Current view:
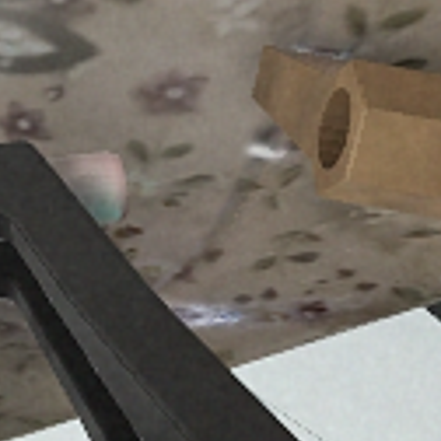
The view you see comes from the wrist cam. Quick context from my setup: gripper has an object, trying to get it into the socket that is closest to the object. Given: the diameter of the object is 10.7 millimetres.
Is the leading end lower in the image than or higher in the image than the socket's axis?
Lower
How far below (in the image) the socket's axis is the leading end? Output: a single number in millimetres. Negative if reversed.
14
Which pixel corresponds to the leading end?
(121, 186)
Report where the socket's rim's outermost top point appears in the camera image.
(341, 86)
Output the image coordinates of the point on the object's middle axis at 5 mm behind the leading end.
(88, 190)
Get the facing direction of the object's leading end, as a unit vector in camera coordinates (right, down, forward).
[0.99, -0.12, 0.08]
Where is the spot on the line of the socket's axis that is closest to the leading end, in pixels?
(141, 92)
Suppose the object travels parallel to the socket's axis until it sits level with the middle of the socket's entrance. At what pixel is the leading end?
(311, 221)
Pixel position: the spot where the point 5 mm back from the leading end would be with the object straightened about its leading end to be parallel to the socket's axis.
(88, 180)
